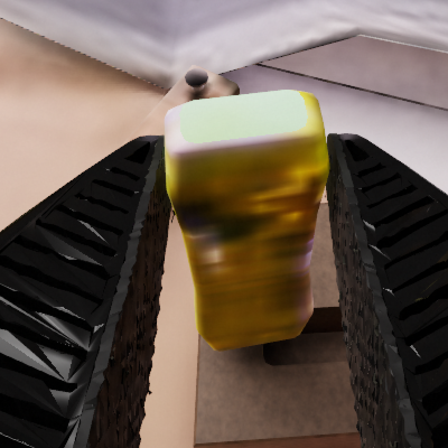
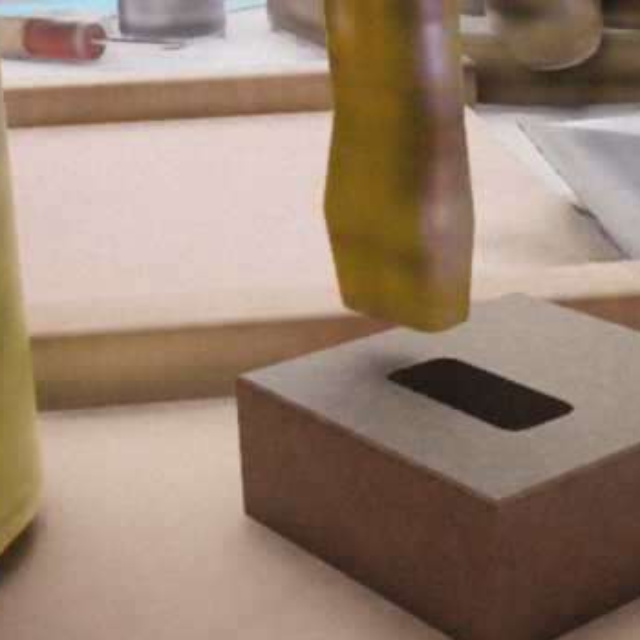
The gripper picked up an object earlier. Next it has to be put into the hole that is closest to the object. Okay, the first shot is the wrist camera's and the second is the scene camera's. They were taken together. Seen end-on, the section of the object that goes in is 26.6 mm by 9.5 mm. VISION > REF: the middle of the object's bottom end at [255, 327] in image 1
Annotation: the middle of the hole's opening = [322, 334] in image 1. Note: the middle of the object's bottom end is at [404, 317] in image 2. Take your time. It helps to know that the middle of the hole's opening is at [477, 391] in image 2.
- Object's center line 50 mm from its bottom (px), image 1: [251, 252]
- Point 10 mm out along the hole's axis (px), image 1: [324, 320]
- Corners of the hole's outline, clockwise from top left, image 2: [378, 376], [446, 354], [582, 408], [513, 434]
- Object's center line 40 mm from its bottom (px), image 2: [384, 73]
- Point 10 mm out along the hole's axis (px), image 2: [477, 331]
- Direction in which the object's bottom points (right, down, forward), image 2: [0.08, 0.92, 0.38]
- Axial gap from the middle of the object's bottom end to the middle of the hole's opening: 8 mm
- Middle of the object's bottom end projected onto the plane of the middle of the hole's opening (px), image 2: [406, 362]
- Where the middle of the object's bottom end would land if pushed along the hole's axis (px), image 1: [256, 338]

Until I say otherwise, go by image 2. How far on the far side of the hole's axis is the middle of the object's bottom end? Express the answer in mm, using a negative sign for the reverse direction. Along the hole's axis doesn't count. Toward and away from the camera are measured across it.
13

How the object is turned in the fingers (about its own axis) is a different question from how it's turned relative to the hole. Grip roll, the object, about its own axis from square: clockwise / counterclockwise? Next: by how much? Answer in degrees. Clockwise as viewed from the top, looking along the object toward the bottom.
Counterclockwise, 7 degrees

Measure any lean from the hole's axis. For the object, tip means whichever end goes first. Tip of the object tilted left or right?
Right

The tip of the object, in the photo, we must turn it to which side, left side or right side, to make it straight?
left

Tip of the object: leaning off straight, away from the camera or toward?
Away

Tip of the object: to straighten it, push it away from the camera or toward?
Toward

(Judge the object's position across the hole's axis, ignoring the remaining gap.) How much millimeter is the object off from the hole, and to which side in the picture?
11 mm to the left

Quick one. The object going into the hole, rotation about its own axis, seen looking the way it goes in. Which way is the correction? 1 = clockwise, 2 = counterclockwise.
1

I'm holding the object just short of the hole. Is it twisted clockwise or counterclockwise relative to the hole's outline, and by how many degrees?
Counterclockwise, 7 degrees.
